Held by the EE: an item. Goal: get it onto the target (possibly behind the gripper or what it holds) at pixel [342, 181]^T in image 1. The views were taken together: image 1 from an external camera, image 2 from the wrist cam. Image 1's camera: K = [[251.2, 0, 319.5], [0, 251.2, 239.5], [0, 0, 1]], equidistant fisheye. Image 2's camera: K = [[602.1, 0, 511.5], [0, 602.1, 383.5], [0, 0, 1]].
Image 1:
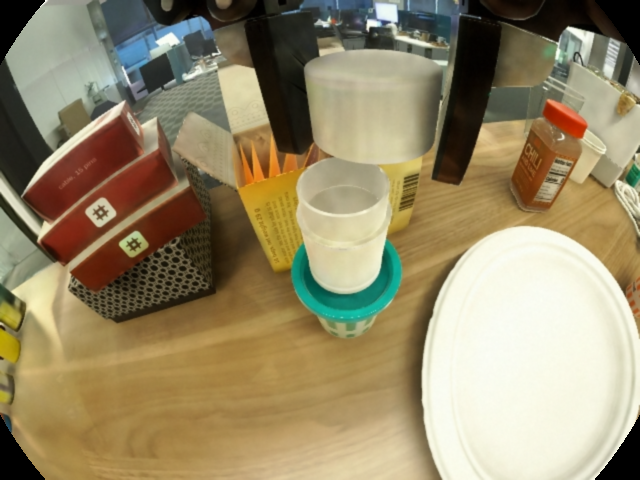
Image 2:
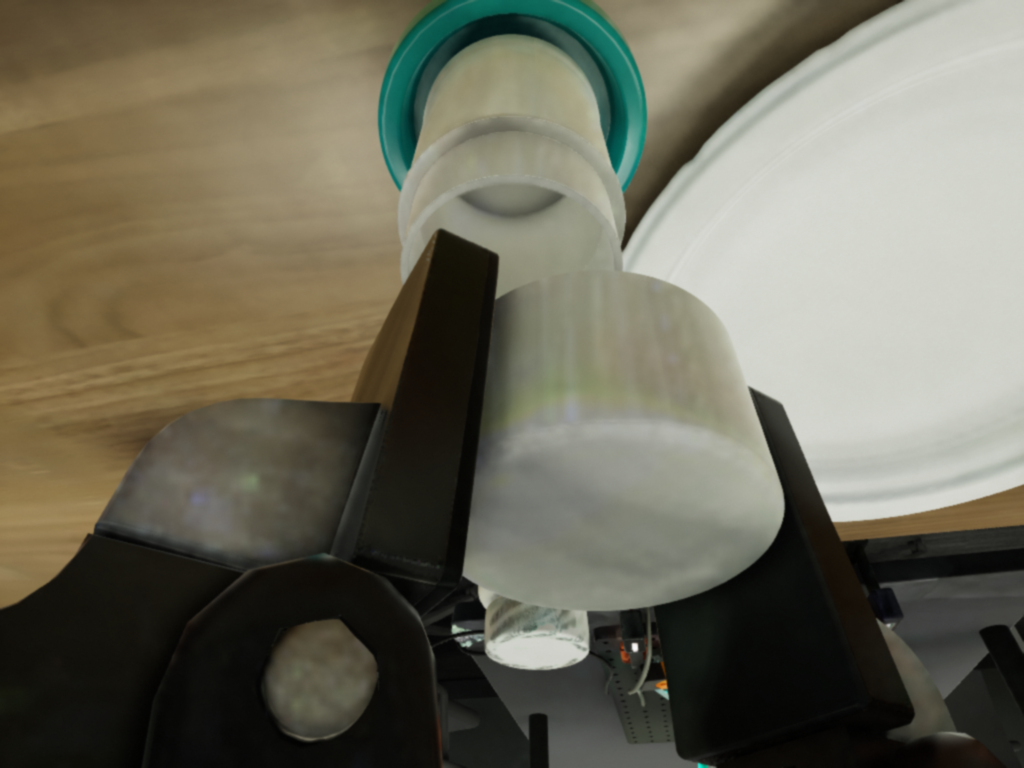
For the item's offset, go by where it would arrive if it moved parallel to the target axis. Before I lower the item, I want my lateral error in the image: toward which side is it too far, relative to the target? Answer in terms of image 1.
The right.

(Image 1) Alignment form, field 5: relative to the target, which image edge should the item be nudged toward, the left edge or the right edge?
Left edge
